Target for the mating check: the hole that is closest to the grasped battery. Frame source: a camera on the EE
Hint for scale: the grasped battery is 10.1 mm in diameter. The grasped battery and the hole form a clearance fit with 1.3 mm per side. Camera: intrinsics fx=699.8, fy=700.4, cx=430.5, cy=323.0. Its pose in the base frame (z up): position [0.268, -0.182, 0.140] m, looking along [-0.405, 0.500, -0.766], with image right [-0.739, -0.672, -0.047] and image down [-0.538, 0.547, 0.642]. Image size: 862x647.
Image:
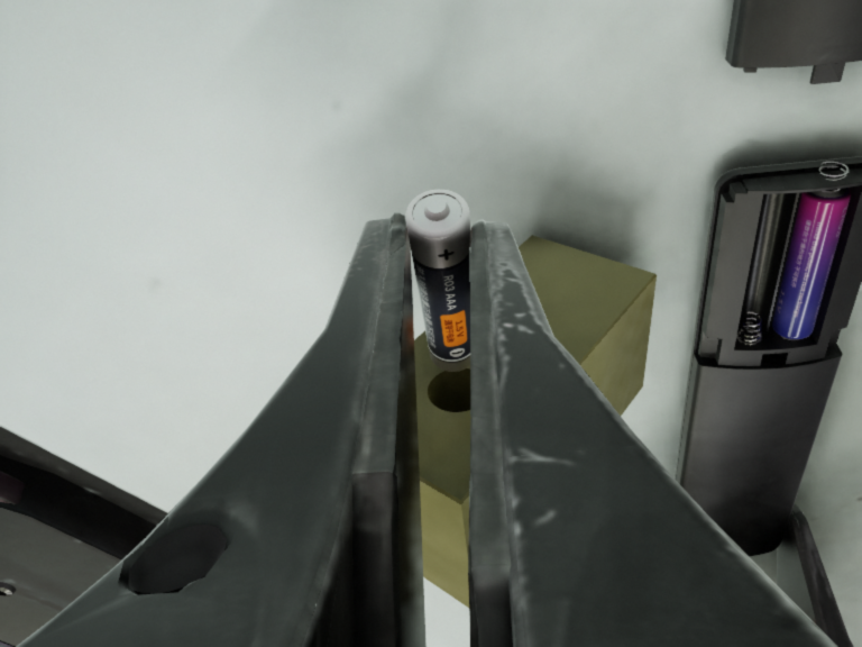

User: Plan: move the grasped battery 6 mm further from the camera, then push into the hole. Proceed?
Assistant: Not yet. That move goes the wrong way. Swing the grasped battery's tail end 17.1° further from the camera, pivoting on its leading end. Move the grasped battery 6 mm nearer to the camera. Then slide it straight in.
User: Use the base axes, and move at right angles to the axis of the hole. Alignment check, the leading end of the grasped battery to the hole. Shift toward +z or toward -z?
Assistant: +z
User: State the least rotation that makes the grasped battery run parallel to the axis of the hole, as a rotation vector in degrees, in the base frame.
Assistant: [11, 13, 1]
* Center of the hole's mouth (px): (458, 389)
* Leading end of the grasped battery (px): (453, 351)
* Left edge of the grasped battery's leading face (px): (429, 354)
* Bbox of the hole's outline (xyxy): [427, 368, 489, 412]
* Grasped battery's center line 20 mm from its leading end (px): (447, 295)
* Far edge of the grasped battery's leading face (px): (451, 331)
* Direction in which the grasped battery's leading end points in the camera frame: [0.09, 0.54, 0.83]
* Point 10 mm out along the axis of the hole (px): (454, 353)
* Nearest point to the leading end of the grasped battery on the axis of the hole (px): (456, 370)
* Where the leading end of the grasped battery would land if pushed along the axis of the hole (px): (456, 370)
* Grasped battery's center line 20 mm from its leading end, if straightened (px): (445, 272)
